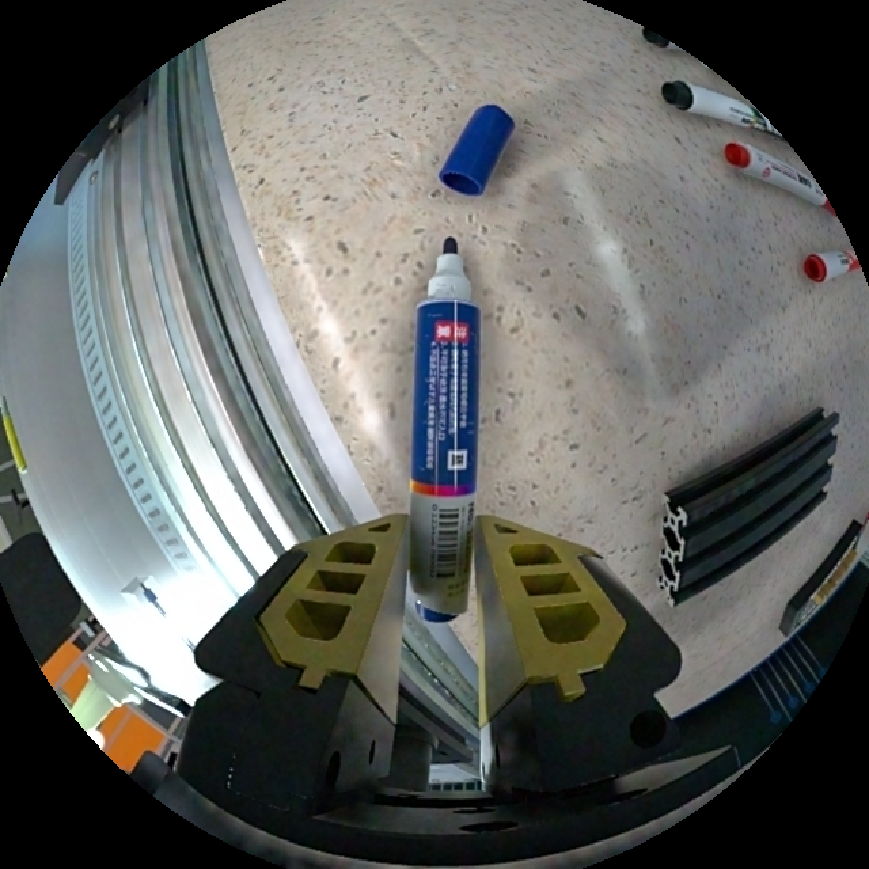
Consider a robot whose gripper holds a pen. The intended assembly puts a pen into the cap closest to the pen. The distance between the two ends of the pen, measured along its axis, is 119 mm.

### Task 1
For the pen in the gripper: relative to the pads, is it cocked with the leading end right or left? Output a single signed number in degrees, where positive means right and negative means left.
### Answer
1.1
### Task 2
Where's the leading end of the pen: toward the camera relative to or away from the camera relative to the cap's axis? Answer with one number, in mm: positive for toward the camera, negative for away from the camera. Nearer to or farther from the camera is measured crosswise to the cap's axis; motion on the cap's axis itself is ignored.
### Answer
0.9
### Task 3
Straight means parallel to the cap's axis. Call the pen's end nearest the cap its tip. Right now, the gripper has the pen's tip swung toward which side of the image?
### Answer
Left
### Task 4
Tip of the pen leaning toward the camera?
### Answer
No
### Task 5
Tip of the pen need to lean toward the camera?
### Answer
Yes
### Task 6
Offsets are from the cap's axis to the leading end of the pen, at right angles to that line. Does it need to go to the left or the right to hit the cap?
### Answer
left
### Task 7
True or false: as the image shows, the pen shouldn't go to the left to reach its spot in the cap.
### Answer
False
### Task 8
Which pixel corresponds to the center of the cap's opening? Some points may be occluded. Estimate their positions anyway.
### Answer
(460, 183)
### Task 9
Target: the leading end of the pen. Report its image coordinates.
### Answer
(450, 237)
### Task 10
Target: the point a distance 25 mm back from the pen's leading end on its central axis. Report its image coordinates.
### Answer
(448, 311)
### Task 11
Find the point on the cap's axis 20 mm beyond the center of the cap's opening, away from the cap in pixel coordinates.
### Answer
(436, 233)
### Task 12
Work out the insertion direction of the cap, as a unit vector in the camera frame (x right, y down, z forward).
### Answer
[0.38, -0.88, -0.28]
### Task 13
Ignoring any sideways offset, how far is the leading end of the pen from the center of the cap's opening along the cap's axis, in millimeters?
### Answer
19.6 mm
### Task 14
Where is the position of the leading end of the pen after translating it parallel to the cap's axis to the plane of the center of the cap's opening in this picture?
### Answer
(473, 187)
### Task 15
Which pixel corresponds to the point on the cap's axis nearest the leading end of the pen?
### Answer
(437, 232)
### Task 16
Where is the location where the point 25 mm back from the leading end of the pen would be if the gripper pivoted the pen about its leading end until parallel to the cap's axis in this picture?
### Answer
(419, 308)
